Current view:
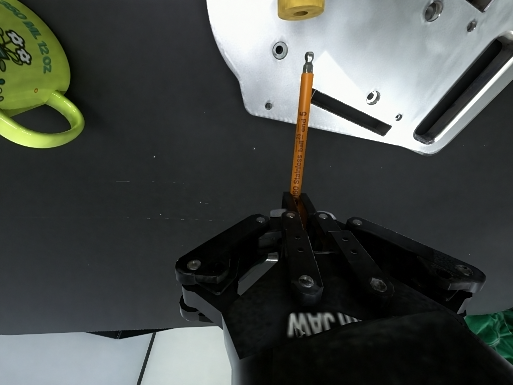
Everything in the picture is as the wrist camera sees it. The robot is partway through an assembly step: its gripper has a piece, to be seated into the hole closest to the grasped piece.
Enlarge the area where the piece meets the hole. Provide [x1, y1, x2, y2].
[240, 0, 370, 130]
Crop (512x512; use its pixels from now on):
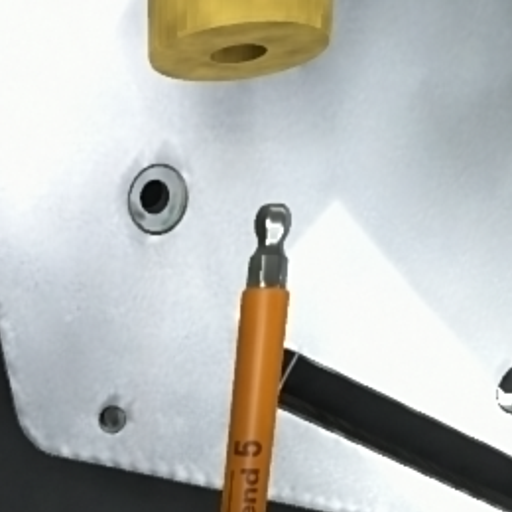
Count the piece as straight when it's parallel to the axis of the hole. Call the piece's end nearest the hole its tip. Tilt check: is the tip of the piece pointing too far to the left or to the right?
right
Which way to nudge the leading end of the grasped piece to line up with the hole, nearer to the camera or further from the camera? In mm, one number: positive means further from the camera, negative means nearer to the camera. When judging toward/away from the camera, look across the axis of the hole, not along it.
+7
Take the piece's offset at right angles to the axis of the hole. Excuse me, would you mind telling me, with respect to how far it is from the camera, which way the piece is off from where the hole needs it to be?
Too near the camera
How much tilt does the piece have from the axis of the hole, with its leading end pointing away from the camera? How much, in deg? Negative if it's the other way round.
+2.7
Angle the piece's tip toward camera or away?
toward
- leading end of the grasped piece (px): [274, 205]
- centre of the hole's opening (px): [238, 54]
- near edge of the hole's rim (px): [238, 44]
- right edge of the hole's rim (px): [267, 50]
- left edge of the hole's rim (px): [209, 57]
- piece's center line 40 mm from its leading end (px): [247, 473]
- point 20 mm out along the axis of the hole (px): [234, 205]
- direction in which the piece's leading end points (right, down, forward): [0.03, -0.93, -0.37]
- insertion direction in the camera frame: [-0.05, -0.92, -0.40]
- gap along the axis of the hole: 21 mm
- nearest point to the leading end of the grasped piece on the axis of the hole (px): [234, 215]
